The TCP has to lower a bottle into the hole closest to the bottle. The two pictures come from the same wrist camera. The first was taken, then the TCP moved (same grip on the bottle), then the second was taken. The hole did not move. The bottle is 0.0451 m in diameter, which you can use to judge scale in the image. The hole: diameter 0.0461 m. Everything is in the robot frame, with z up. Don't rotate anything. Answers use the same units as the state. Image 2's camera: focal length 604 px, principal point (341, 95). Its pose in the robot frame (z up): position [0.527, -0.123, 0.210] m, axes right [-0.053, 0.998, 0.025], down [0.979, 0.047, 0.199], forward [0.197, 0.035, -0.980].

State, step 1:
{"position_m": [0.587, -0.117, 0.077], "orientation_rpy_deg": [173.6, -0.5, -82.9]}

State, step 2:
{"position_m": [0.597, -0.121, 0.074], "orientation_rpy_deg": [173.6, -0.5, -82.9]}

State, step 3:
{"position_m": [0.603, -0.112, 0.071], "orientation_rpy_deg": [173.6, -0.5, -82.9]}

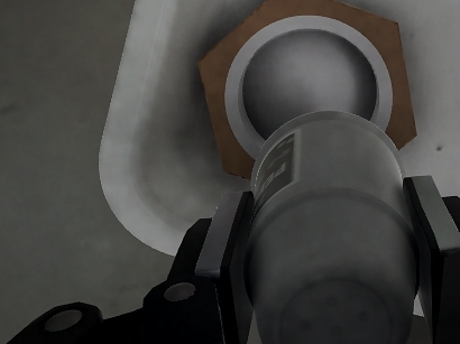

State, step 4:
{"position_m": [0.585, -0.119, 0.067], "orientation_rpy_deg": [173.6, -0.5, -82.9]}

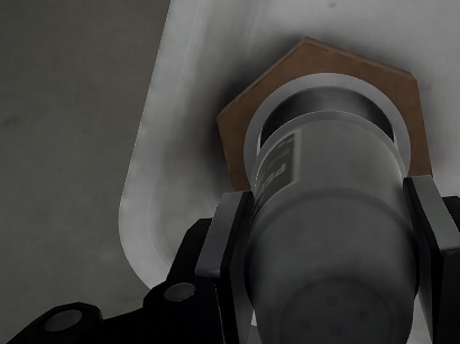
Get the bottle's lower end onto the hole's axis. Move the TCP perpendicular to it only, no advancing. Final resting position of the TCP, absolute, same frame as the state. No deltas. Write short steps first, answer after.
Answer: Now at [0.585, -0.119, 0.067]
Move by [-0.002, 0.000, 0.000]
x: 0.585 - 0.002 = 0.583
y: -0.119 + 0.000 = -0.119
z: 0.067 + 0.000 = 0.067
=> [0.583, -0.119, 0.067]
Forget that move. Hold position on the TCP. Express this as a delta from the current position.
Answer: [0.000, 0.000, 0.000]
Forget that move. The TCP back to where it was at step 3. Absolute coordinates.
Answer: [0.603, -0.112, 0.071]
